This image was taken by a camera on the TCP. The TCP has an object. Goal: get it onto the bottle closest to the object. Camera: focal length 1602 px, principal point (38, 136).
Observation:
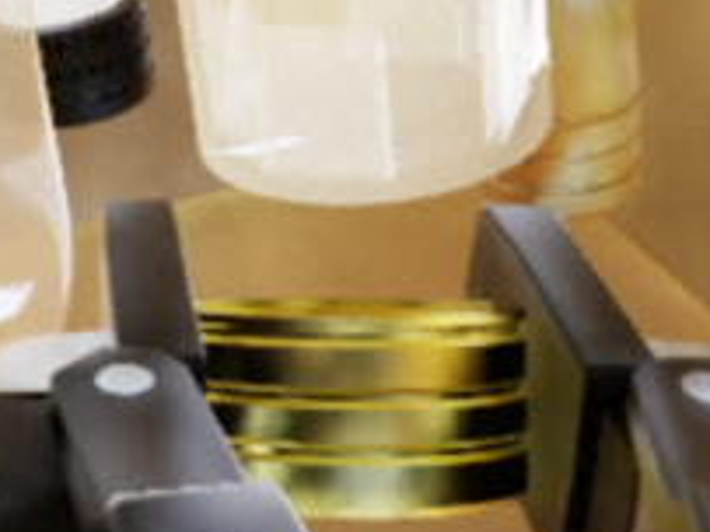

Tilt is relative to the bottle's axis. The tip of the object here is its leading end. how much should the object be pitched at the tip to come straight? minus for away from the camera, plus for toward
+28°
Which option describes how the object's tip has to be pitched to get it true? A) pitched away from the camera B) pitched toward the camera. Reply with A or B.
B
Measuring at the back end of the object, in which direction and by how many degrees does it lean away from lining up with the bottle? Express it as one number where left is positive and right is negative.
+5°
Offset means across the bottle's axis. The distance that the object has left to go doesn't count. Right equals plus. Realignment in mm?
4 mm
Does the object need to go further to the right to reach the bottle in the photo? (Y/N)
Y
